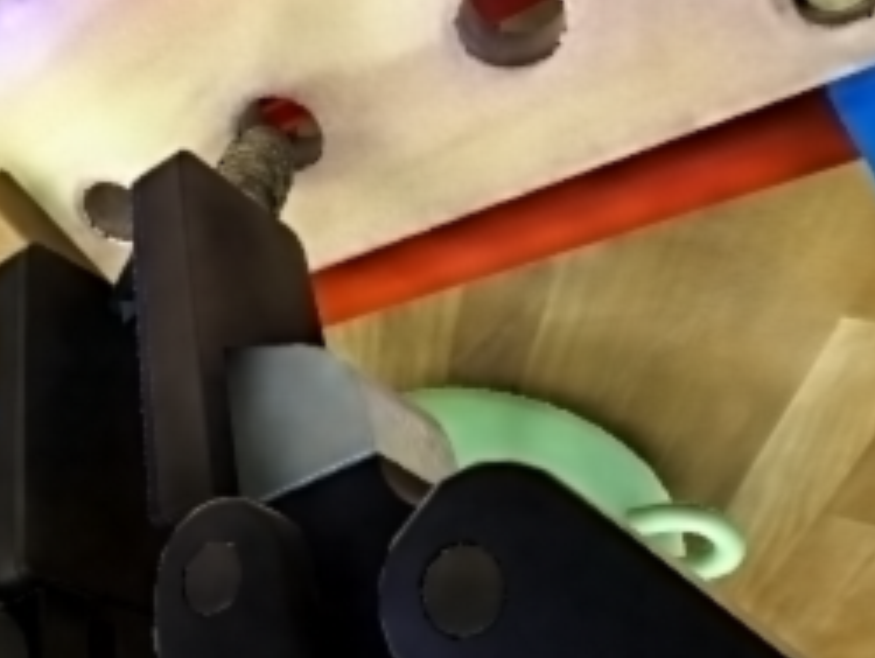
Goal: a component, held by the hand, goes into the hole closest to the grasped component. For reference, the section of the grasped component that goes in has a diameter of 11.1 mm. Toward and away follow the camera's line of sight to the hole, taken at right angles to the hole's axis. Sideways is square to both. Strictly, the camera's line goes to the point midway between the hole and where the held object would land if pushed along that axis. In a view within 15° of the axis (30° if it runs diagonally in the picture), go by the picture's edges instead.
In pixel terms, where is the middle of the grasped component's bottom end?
[267, 148]
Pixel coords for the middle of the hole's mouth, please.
[279, 135]
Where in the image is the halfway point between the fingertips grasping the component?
[146, 252]
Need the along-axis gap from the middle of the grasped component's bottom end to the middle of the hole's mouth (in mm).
4 mm
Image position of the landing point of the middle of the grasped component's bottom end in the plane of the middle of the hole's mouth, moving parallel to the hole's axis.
[275, 133]
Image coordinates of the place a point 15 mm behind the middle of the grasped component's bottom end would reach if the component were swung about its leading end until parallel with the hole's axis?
[236, 205]
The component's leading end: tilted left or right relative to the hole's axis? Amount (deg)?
Left, 2 degrees
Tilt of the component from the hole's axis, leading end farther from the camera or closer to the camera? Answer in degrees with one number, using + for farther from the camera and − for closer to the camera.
15
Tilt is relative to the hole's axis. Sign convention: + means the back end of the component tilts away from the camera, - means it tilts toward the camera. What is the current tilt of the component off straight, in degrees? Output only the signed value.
-15
